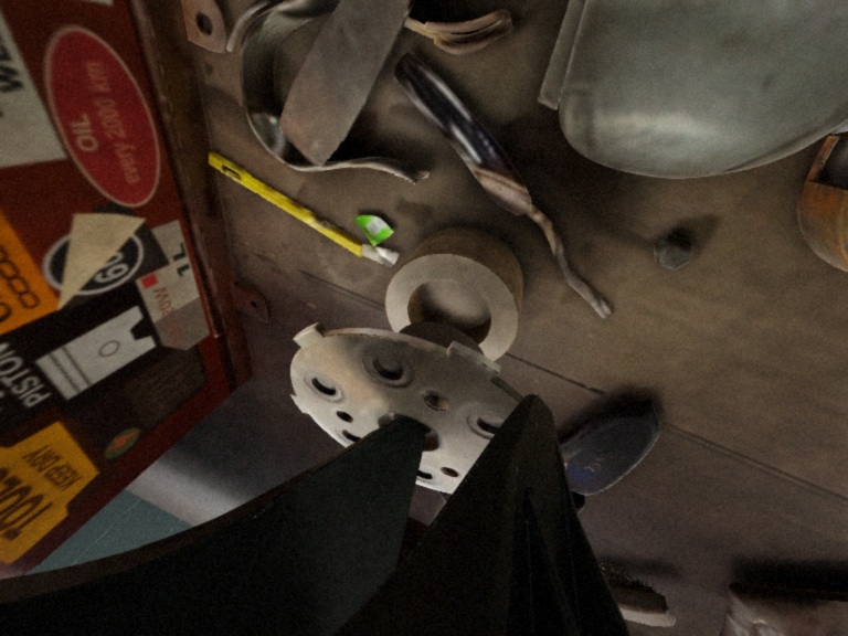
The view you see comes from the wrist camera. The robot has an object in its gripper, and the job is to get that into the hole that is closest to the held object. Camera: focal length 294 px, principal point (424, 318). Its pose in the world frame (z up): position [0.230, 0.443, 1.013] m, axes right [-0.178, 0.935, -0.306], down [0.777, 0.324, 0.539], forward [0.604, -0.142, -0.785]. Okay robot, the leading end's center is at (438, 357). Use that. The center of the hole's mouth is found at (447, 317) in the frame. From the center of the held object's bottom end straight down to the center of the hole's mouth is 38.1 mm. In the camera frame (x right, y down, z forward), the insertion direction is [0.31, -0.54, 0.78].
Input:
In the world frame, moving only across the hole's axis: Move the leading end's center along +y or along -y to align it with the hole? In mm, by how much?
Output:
4 mm -y
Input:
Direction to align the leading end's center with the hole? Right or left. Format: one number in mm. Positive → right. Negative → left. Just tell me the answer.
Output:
-4
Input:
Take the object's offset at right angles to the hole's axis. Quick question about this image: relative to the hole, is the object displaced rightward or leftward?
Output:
It's displaced rightward.
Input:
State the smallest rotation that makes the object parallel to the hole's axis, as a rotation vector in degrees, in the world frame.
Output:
[0, -7, 0]
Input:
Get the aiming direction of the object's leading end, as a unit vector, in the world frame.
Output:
[-0.13, 0.00, -0.99]
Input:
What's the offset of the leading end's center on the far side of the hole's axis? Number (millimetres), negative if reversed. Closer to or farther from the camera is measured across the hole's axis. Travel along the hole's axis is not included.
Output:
-3
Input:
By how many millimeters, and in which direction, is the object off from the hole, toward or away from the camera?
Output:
3 mm toward the camera
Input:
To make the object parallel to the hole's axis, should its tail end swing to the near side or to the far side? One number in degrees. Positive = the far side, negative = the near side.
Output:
-7
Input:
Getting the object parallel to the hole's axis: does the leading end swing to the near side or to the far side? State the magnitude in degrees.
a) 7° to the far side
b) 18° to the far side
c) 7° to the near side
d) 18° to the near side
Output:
a
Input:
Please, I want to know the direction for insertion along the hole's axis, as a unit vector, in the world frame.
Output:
[0.00, 0.00, -1.00]
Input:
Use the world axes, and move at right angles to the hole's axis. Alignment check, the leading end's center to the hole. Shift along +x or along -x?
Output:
+x
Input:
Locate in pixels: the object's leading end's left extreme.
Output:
(395, 338)
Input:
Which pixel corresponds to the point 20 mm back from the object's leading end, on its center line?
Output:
(426, 388)
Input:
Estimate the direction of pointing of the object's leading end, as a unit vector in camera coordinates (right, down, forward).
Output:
[0.33, -0.63, 0.70]
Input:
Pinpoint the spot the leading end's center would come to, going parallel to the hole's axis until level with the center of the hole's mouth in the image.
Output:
(455, 316)
